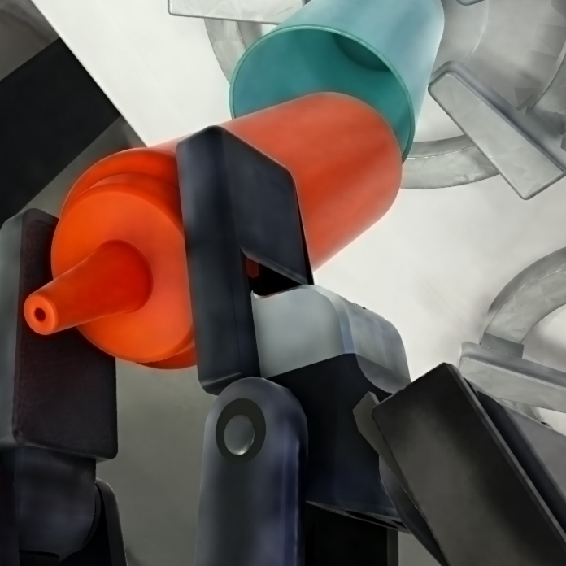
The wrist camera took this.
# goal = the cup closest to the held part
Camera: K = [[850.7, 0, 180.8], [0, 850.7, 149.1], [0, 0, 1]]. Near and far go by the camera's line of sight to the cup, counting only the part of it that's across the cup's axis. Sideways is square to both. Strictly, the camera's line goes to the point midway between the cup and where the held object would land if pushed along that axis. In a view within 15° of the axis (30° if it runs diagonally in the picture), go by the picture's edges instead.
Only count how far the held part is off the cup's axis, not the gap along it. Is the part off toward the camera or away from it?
away
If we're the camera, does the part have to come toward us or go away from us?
toward us
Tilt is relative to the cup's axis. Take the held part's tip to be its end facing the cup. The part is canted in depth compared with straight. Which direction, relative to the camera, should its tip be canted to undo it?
Toward the camera
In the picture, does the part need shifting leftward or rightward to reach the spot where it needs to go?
It needs shifting leftward.
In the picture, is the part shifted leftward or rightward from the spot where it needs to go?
It's shifted rightward.
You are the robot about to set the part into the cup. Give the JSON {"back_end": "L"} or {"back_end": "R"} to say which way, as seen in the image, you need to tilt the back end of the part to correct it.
{"back_end": "R"}
